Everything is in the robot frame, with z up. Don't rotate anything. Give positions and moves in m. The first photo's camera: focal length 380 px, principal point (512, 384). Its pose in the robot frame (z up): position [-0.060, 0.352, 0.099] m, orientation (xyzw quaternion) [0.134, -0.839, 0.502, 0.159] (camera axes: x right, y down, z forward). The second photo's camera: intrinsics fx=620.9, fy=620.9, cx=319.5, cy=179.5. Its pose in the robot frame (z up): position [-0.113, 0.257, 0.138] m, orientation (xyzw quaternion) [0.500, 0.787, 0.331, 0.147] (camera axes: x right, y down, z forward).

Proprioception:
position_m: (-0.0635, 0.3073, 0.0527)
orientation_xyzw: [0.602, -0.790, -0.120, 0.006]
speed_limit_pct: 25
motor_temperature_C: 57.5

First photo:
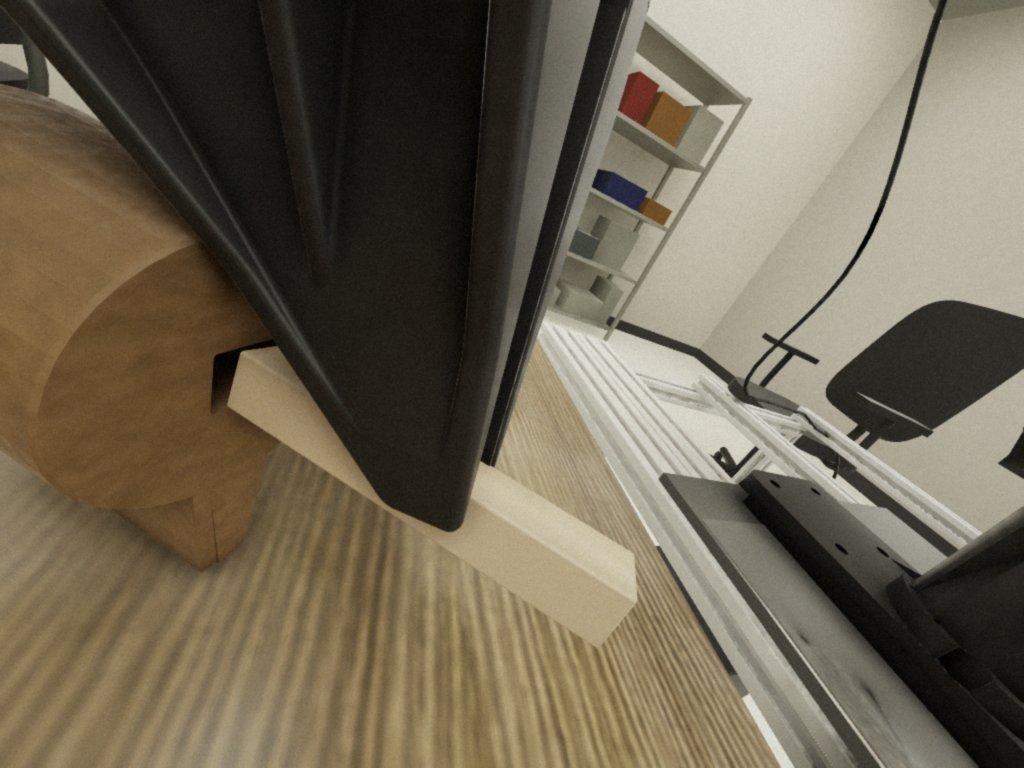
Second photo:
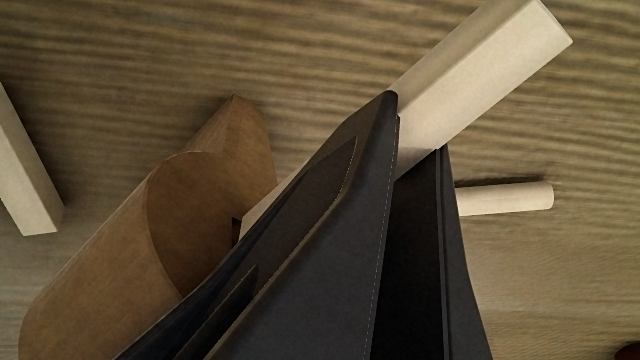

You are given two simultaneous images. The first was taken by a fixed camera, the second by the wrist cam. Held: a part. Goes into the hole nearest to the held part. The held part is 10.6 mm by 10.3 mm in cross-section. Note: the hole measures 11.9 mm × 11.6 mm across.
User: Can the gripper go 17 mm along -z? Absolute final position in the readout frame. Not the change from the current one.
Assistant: (-0.0635, 0.3073, 0.0357)

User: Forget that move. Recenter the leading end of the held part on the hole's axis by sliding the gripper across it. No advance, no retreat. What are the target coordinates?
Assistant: (-0.0633, 0.3079, 0.0513)
